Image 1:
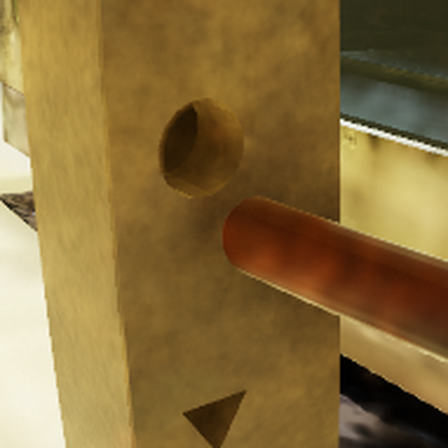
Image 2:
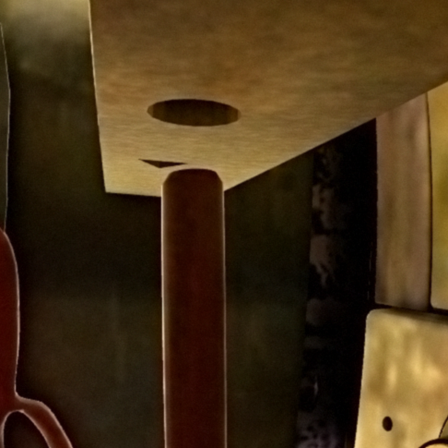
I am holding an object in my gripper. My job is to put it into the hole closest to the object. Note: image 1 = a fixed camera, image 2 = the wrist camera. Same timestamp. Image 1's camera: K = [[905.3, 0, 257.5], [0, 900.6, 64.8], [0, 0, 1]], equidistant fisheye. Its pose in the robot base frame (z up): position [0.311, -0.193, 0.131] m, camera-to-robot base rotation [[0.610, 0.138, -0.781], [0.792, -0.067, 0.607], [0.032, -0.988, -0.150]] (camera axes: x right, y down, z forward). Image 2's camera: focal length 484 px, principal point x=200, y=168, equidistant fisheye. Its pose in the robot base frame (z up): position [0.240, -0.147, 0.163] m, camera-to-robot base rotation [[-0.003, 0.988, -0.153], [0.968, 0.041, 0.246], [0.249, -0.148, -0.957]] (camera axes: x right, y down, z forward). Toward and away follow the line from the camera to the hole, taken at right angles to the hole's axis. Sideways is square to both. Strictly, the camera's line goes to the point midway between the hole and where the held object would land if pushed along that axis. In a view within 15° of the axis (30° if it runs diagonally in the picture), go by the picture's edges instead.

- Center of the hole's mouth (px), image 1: x=202, y=149
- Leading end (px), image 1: x=244, y=230
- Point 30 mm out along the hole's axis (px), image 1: x=366, y=216
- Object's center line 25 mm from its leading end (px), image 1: x=396, y=288
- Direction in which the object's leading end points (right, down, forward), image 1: [-0.61, -0.10, 0.78]
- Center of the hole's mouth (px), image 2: x=194, y=114
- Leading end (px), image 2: x=192, y=173
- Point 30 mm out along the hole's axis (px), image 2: x=180, y=353
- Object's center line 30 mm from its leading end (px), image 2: x=194, y=382
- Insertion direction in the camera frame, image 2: [0.05, -0.98, 0.17]
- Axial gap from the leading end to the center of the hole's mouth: 6.1 mm
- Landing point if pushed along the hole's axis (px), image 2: x=195, y=131
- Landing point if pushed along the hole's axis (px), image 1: x=217, y=215
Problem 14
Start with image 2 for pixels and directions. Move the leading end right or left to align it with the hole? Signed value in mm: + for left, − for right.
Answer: 0.3
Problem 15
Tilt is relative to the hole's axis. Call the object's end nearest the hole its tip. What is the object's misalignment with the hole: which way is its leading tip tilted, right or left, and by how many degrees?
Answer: Left, 4 degrees
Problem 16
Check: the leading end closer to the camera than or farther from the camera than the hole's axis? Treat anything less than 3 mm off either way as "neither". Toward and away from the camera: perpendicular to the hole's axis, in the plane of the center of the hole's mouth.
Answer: Farther
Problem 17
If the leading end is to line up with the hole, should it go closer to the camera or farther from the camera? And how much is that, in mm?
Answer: Closer, 9.2 mm
